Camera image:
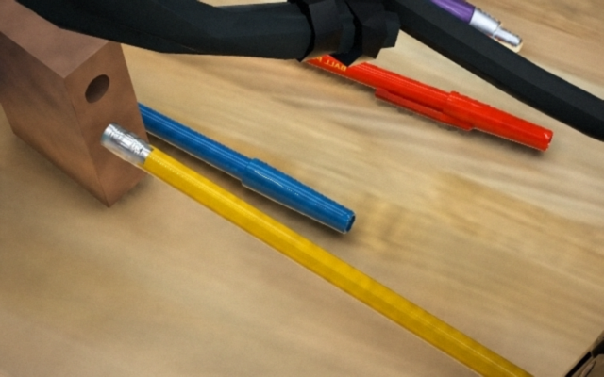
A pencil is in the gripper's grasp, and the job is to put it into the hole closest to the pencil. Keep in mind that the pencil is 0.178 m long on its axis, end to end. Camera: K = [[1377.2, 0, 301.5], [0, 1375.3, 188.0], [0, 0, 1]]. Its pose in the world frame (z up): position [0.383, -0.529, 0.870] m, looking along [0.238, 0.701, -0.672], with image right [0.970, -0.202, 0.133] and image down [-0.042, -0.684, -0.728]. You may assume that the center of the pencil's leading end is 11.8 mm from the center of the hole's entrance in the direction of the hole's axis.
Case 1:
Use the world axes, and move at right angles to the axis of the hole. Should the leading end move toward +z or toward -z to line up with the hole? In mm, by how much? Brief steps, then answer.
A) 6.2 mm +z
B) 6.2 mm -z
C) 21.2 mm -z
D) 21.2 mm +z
Move toward the bottom of the picture ≈ -8.5 mm, along [-0.62, -0.46, -0.63]
Move further from the camera ≈ -1.1 mm, along [0.51, 0.37, -0.77]
z: -8.5 × -0.63 + -1.1 × -0.77 = 6.2 mm
Answer: A

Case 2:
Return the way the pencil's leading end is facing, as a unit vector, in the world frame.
[-0.73, 0.68, 0.08]

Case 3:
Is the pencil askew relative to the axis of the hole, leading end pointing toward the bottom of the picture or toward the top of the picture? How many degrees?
5° down

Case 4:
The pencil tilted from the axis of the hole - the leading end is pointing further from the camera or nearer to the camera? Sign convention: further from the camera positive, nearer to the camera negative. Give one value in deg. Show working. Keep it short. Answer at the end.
Leading end at (108, 134)
50 mm back along its center line: (251, 220)
If it were straight, that would be at (232, 227)
The difference has a component of 14.8 px further from the camera
At about 1.61 px/mm, that's 14.8 / 1.61 = 9.2 mm
Its rear end leans asin(9.2 / 50) = 11° that way, so its leading end points nearer to the camera
Answer: -11

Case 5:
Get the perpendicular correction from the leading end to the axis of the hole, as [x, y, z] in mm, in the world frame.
[4.7, 3.4, 6.3]
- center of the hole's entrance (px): (97, 88)
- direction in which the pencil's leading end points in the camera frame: [-0.83, -0.50, 0.25]
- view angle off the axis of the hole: 56°
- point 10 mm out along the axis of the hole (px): (120, 106)
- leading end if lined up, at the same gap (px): (124, 109)
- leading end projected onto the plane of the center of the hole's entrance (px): (81, 113)
